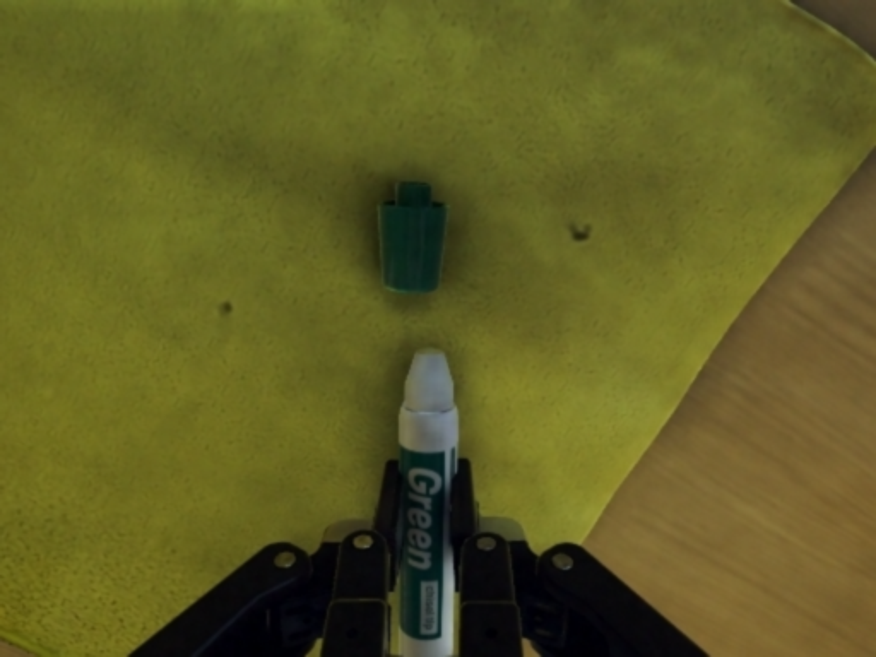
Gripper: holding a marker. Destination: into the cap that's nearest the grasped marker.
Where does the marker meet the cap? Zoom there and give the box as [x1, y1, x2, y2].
[330, 260, 590, 520]
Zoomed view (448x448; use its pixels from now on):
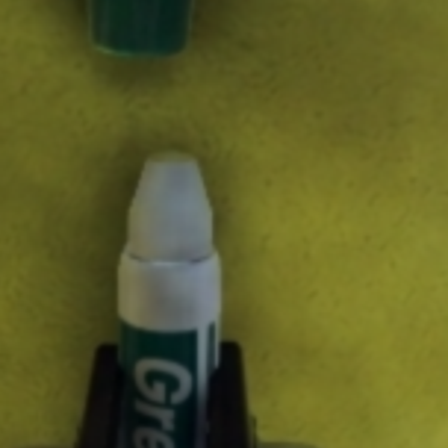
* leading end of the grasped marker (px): (171, 157)
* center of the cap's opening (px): (139, 44)
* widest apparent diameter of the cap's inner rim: 90 px
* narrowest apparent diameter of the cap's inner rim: 23 px
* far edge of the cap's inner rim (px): (140, 33)
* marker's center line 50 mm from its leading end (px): (167, 426)
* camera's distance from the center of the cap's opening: 16.7 cm
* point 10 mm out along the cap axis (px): (137, 102)
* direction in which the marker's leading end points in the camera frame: [0.02, -0.98, -0.21]
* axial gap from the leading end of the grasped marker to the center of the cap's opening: 20 mm
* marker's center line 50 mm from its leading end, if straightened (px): (160, 408)
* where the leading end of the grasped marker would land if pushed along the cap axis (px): (175, 45)
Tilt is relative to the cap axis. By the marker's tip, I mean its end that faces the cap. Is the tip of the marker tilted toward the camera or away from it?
away
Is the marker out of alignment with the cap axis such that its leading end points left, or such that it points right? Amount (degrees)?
left, 1 deg
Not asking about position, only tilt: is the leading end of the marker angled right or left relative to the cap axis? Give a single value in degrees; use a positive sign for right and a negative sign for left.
-1
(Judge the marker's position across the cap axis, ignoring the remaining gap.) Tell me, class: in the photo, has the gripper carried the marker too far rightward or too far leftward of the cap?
It has carried it too far rightward.
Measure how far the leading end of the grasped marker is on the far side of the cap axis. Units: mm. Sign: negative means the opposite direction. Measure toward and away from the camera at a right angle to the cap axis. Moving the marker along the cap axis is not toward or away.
0
